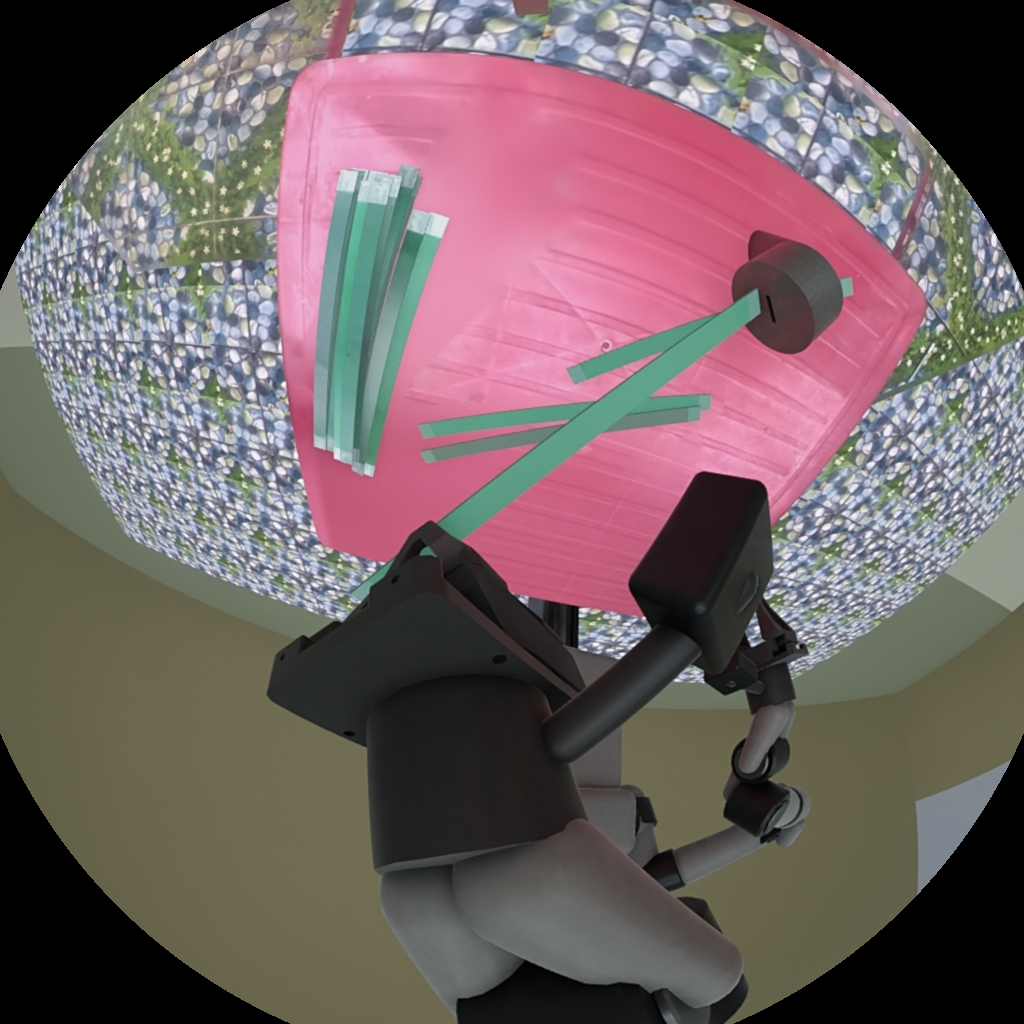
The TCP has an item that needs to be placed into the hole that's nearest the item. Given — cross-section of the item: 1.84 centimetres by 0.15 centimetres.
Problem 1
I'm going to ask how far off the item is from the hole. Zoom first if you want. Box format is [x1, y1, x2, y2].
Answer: [680, 220, 790, 330]
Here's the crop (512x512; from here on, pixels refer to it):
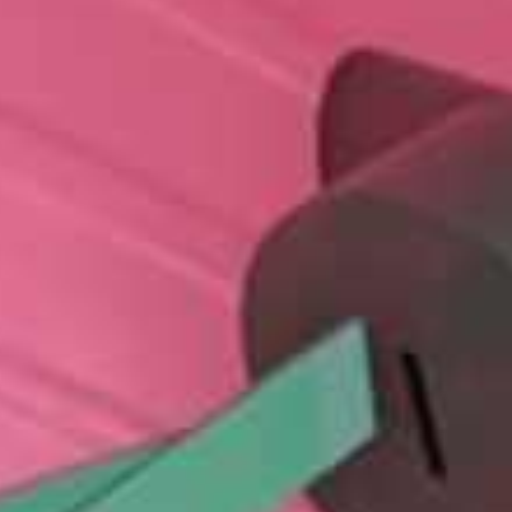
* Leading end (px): (363, 376)
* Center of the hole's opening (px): (424, 415)
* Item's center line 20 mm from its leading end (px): (288, 430)
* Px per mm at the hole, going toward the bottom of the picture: 7.1
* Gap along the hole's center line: 8.4 mm
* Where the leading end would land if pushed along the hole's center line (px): (393, 354)
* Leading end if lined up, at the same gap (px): (394, 438)
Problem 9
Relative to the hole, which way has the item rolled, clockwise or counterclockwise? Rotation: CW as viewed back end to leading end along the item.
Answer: Clockwise
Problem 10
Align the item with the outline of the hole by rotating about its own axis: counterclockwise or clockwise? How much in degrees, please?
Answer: 9° counterclockwise
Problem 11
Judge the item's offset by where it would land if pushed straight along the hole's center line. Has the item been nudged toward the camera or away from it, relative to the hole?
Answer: Toward it
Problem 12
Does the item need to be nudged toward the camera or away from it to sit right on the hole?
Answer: Away from it
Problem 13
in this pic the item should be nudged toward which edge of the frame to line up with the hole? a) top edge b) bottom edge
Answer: b
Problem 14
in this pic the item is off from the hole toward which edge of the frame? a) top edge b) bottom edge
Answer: a
